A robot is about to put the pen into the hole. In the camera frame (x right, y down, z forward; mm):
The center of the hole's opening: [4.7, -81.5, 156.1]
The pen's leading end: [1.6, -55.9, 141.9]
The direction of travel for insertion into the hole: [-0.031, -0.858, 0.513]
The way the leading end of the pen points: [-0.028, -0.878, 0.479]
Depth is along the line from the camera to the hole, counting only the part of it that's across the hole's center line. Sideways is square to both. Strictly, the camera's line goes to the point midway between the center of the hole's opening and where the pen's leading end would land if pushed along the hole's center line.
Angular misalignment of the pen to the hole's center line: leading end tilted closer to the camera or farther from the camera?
closer

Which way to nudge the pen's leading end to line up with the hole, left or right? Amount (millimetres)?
right, 4.1 mm

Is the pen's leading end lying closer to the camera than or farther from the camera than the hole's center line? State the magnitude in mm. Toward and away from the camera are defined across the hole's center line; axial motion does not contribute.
farther, 0.6 mm
